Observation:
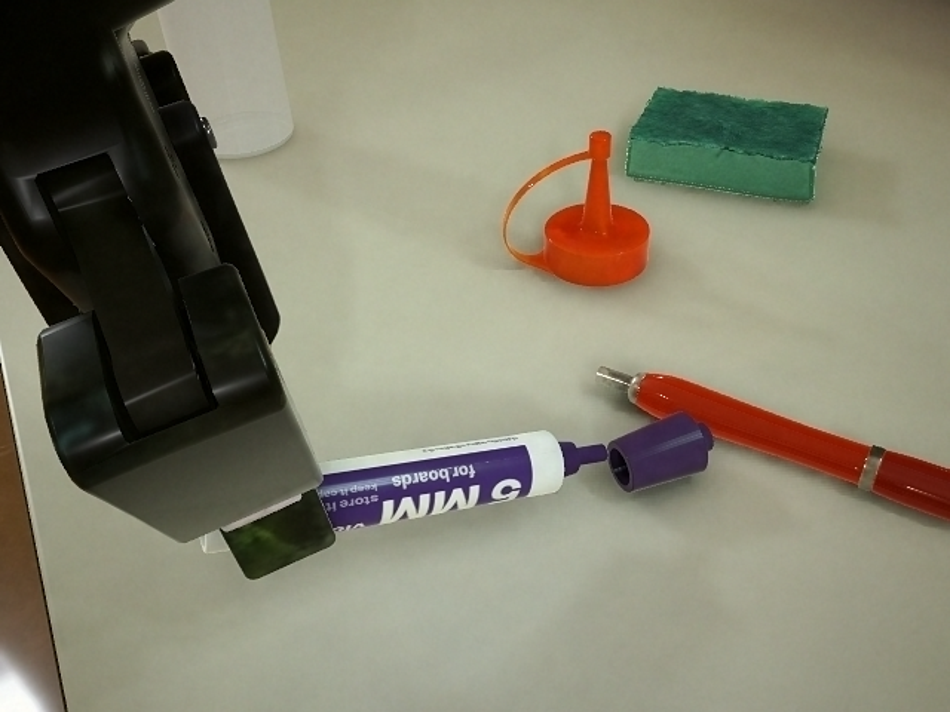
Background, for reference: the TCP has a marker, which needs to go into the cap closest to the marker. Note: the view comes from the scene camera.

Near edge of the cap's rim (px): (626, 464)
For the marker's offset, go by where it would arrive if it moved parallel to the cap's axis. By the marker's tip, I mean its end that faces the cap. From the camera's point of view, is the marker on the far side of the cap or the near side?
The near side
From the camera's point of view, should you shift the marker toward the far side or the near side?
The far side
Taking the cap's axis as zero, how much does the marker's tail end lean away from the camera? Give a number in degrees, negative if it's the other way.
-11
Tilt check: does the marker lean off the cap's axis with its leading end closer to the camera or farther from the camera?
Farther
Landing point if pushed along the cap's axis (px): (620, 447)
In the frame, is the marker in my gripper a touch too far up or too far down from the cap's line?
up
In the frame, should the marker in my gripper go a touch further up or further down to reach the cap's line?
down
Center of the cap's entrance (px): (619, 467)
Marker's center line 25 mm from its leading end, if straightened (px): (527, 479)
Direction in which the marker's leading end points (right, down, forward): [0.91, -0.09, 0.41]
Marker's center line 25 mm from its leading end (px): (529, 464)
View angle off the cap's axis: 68°
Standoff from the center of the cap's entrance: 3.8 mm
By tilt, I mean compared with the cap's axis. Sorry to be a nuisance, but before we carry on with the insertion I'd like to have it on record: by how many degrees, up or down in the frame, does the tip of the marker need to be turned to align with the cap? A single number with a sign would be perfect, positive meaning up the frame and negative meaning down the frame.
+8°
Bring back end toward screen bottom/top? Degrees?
Toward screen bottom, 8°
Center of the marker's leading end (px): (608, 451)
